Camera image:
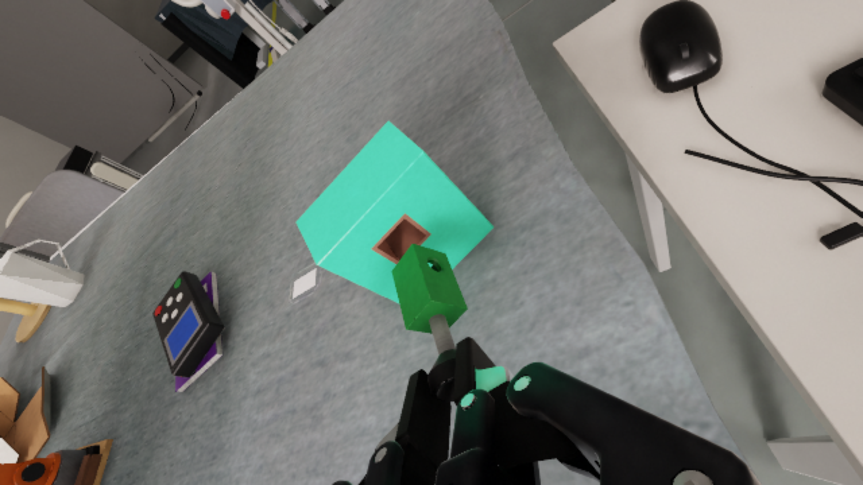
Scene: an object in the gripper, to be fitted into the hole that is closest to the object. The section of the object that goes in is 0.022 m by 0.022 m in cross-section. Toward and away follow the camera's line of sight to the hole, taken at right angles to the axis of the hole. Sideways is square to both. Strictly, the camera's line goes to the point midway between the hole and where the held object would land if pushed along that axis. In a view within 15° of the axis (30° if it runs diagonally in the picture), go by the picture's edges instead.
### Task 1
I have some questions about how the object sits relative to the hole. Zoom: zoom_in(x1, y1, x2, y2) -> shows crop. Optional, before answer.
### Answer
zoom_in(340, 160, 620, 440)
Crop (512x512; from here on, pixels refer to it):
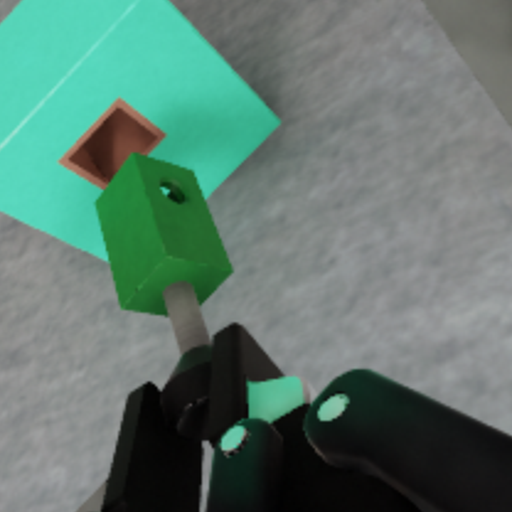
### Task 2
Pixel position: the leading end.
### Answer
(144, 186)
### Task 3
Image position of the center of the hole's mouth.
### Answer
(114, 148)
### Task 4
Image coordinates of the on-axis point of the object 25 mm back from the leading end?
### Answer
(165, 251)
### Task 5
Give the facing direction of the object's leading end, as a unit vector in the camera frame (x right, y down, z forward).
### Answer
[-0.25, -0.67, 0.70]
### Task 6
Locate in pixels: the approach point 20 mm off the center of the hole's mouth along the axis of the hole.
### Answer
(144, 186)
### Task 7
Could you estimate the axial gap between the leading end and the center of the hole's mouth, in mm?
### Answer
21
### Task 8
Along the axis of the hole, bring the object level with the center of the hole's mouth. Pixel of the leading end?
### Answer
(112, 144)
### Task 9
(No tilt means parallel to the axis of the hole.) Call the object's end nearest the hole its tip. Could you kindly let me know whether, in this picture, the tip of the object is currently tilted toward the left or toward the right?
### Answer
The tip is tilted toward the right.
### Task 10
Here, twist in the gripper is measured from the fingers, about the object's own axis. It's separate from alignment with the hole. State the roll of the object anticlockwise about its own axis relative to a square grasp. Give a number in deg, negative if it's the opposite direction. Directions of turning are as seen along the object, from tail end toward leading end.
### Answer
20.2
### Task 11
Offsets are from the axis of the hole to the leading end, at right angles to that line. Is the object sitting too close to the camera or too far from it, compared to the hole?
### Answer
Too close
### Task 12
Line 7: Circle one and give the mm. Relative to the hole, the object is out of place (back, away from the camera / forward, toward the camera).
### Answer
Forward, toward the camera, 2 mm
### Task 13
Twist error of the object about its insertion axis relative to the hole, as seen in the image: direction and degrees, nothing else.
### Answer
counterclockwise 19.9°
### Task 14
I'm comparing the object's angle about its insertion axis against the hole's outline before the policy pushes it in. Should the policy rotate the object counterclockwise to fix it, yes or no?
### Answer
No.
